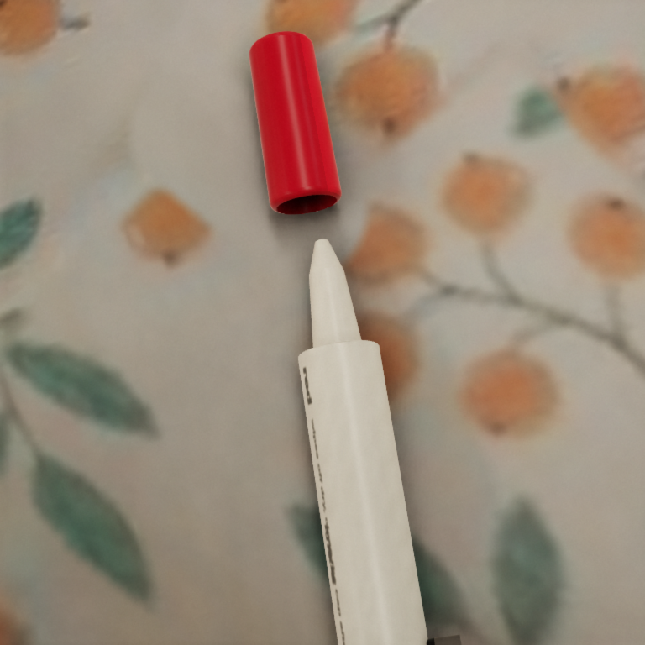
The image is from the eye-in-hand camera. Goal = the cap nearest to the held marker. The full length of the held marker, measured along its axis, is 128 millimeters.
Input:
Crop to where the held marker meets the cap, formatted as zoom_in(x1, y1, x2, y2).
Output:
zoom_in(230, 150, 470, 390)
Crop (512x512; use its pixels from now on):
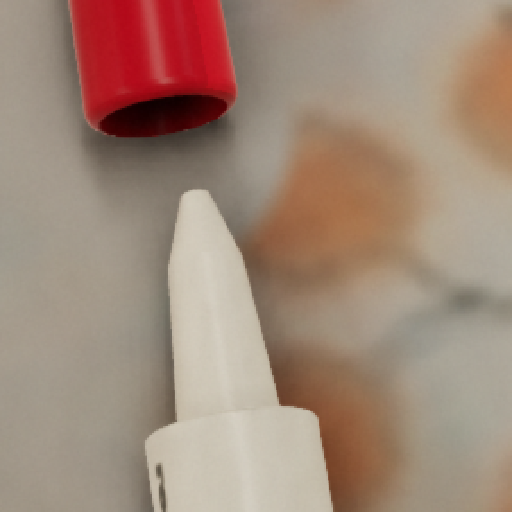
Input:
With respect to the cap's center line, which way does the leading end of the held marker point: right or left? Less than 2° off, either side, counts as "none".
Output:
none
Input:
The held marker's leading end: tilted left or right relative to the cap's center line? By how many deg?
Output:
Right, 0.8°
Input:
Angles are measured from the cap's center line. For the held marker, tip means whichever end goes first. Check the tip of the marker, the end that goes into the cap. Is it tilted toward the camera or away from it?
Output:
Away from it
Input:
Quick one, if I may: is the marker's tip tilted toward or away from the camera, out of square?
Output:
Away
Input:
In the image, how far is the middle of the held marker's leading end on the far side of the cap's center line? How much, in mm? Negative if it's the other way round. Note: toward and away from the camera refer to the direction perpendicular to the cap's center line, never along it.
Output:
+4.2
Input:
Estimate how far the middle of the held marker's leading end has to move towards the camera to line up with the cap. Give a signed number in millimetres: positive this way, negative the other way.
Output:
+4.2
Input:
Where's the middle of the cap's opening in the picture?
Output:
x=163, y=116
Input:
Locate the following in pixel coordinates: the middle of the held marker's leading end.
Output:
x=194, y=193
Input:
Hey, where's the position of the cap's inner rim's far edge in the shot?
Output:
x=166, y=133
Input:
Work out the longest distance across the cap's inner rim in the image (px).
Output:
131 px
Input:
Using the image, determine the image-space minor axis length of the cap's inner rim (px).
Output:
37 px
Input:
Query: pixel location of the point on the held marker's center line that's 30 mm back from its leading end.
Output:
x=236, y=466
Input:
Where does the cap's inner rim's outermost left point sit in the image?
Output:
x=98, y=127
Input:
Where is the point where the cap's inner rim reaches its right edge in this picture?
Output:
x=228, y=105
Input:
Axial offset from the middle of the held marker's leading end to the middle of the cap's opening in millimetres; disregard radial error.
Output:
7.7 mm
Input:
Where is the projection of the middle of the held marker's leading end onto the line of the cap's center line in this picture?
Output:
x=175, y=187
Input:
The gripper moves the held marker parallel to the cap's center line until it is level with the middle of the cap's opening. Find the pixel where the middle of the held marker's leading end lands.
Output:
x=183, y=124
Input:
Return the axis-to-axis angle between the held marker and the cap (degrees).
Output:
8.4°
